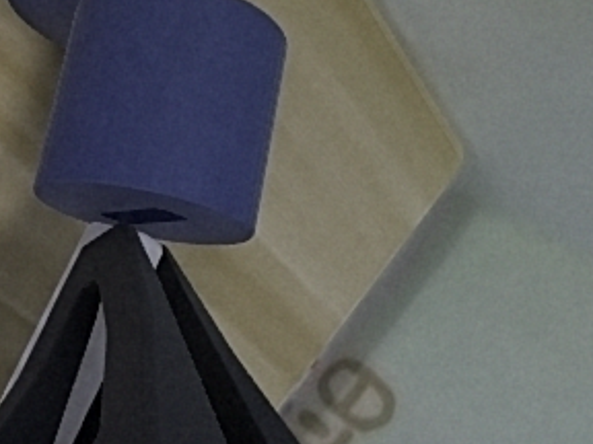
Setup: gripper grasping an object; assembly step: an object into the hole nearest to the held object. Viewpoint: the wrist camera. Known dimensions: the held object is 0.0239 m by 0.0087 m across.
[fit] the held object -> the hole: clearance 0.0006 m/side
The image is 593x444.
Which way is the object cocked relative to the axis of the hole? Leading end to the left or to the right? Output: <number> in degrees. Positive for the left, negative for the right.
-14
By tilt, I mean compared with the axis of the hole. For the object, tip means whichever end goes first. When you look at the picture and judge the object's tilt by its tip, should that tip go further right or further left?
The tip should go further left.
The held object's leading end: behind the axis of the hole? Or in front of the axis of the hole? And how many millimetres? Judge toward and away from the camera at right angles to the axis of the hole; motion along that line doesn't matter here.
Hard to tell from this view: probably between 8.0 mm in front and 2.0 mm behind. I'd look again from closer, or from another side.
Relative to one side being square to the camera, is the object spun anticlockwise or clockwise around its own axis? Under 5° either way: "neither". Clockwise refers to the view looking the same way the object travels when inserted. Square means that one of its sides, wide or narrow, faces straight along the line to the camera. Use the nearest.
Clockwise
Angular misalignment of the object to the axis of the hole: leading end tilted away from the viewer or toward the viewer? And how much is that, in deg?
2° toward
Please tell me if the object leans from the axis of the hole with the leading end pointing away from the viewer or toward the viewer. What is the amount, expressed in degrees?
2° toward
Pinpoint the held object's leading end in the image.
(126,231)
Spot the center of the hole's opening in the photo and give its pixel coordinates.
(142,216)
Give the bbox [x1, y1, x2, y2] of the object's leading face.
[88, 217, 169, 246]
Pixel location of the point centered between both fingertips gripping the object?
(124,245)
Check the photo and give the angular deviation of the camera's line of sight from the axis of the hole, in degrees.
78
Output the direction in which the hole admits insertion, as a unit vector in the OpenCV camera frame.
[0.21, -0.96, 0.19]
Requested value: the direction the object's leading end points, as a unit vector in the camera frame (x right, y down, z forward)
[0.43, -0.89, 0.15]
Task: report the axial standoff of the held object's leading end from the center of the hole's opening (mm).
4.8
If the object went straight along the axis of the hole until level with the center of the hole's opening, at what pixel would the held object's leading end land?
(131,210)
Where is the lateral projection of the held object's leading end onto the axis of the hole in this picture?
(137,236)
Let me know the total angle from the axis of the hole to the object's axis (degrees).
14
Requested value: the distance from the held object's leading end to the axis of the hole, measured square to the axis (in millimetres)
4.7
